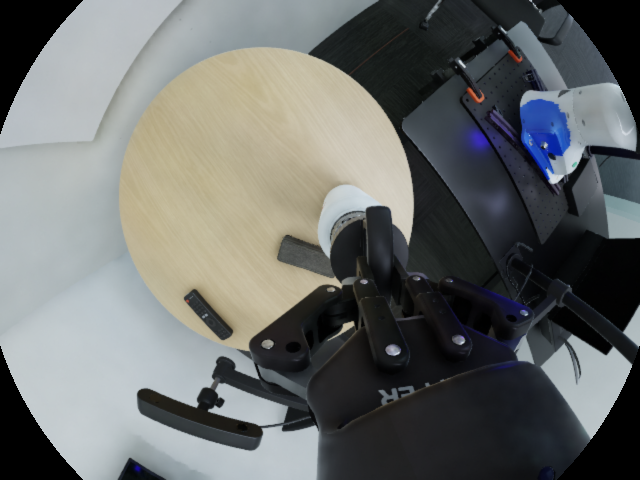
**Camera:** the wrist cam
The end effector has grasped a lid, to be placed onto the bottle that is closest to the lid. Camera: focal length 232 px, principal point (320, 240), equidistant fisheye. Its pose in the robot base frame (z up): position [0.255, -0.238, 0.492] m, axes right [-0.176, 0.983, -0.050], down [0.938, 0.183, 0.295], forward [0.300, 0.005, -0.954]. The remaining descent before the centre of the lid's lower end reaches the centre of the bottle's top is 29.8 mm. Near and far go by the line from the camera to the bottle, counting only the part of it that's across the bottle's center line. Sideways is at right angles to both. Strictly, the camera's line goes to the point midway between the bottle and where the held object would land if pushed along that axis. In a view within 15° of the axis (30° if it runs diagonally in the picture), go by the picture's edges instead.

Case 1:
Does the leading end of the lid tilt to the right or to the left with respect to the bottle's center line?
left

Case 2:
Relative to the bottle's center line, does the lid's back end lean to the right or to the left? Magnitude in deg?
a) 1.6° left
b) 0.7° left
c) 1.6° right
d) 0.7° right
c

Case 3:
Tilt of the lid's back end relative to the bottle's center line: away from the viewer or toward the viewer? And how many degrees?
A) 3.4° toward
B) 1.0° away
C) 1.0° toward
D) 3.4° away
A

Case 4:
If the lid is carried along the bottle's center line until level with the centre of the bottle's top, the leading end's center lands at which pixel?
(363, 241)

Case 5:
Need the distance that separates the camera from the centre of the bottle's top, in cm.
24.4 cm

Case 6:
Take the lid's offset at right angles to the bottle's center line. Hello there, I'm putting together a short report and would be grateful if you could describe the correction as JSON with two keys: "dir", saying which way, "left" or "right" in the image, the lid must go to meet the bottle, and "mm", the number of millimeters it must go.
{"dir": "left", "mm": 4}

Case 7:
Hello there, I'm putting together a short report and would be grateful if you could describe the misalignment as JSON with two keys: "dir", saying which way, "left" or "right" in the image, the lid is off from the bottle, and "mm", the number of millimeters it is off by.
{"dir": "right", "mm": 4}

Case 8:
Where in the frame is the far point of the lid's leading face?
(378, 282)

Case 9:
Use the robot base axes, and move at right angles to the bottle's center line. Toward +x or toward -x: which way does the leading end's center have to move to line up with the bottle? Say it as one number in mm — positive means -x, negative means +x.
-2

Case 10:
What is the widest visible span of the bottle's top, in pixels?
54 px

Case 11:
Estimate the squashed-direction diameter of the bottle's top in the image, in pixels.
51 px

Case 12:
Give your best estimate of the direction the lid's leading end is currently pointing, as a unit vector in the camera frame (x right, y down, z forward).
[0.05, -0.23, 0.97]

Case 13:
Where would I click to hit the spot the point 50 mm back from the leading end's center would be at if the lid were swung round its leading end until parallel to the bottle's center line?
(376, 274)

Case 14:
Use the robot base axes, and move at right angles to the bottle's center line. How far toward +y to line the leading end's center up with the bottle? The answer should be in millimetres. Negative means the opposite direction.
-4

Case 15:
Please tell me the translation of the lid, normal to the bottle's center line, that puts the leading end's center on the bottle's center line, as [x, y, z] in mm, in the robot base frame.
[1.5, -3.9, 0.0]

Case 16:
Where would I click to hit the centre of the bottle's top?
(359, 242)

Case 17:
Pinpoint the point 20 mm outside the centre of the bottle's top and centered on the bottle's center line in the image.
(361, 248)

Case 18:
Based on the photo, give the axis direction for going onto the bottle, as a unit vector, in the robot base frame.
[0.00, 0.00, -1.00]

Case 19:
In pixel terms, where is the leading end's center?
(367, 251)

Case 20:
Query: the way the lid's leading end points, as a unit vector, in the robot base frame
[0.06, 0.01, -1.00]
